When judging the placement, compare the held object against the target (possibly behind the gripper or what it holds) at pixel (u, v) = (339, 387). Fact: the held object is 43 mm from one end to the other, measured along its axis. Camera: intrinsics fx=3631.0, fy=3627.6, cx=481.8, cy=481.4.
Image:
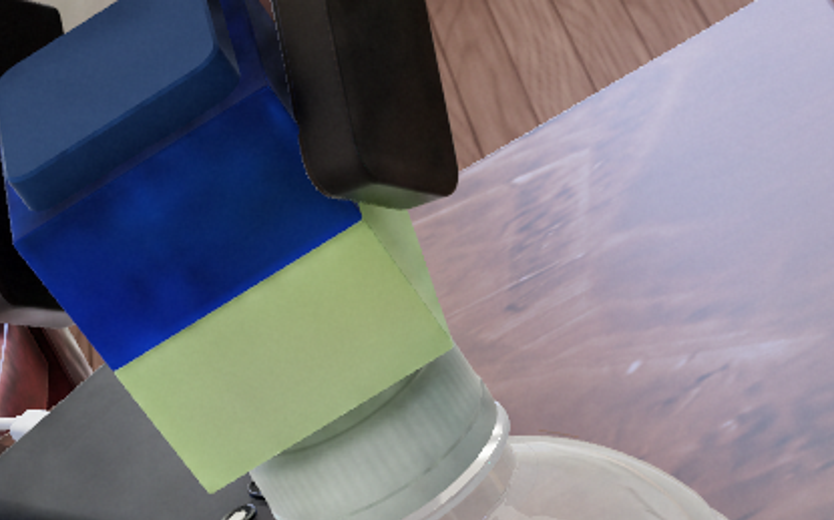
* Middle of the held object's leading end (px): (312, 351)
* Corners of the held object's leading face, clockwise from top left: (179, 354), (409, 213), (455, 348), (210, 496)
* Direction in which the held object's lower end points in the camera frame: [0.50, 0.68, 0.53]
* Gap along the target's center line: 5.6 mm
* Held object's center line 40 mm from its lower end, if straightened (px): (126, 62)
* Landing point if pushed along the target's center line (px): (337, 389)

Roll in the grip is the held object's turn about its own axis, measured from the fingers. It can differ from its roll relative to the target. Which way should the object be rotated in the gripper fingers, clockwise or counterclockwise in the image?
Clockwise

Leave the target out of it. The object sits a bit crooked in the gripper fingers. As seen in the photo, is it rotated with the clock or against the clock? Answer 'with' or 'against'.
against

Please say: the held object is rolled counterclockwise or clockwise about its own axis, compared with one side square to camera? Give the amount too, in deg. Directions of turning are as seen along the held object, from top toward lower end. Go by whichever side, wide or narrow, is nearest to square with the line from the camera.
Clockwise, 11°

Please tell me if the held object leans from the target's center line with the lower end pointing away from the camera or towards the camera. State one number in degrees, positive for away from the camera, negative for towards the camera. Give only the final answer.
7

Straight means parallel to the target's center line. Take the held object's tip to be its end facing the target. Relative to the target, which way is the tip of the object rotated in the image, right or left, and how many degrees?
Right, 3 degrees

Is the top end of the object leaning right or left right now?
Left
